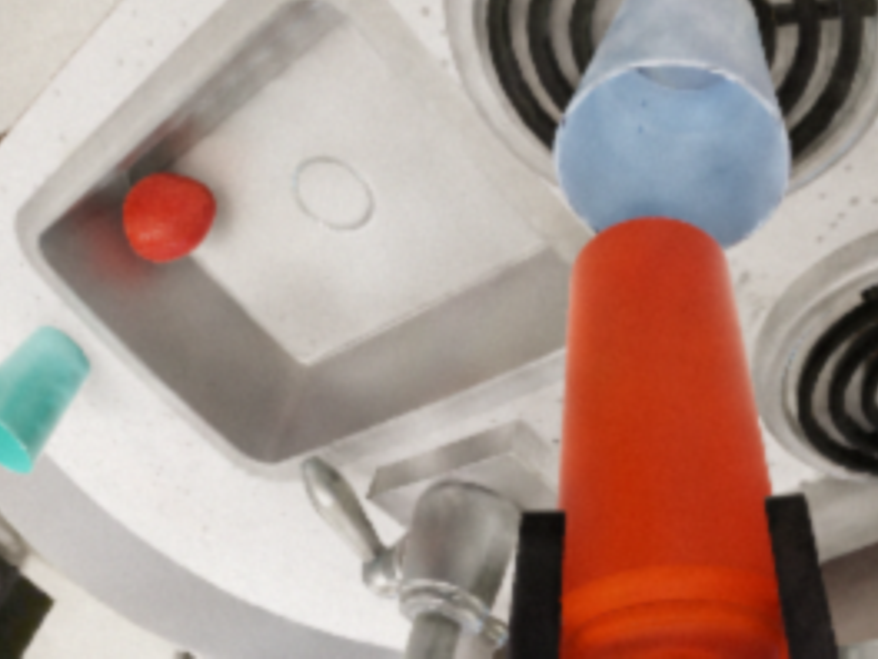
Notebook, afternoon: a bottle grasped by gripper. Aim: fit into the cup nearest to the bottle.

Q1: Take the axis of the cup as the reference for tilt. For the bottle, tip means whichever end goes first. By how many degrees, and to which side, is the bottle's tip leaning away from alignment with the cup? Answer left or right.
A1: 7 degrees, left
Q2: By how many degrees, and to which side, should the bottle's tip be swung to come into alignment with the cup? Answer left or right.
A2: 7 degrees, right
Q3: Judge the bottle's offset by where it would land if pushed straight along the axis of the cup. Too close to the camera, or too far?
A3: Too far.
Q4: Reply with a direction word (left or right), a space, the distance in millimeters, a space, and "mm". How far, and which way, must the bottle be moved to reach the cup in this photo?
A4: right 1.7 mm
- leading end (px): (650, 277)
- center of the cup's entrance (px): (671, 166)
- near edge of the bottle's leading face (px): (657, 213)
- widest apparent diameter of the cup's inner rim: 227 px
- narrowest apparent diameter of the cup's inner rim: 189 px
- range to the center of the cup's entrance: 17.6 cm
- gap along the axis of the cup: 7.7 mm
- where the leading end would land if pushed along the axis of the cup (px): (653, 254)
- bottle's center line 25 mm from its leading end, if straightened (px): (639, 362)
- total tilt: 7°
